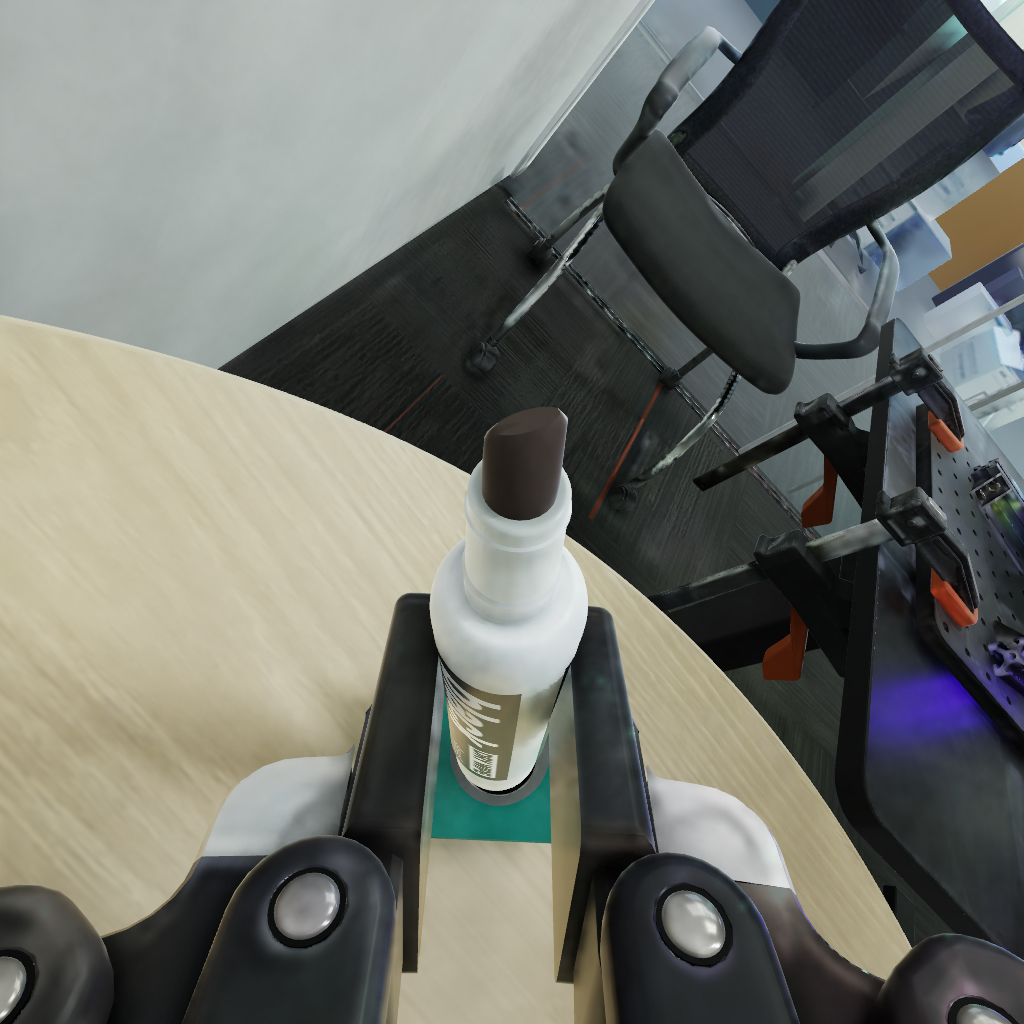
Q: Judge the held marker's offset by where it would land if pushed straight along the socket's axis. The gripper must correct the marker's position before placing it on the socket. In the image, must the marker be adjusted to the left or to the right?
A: To the right

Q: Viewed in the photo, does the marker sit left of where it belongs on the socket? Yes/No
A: Yes

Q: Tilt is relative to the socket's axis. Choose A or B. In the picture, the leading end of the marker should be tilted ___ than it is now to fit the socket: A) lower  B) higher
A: B

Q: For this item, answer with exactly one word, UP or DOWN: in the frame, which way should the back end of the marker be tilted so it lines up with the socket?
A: DOWN
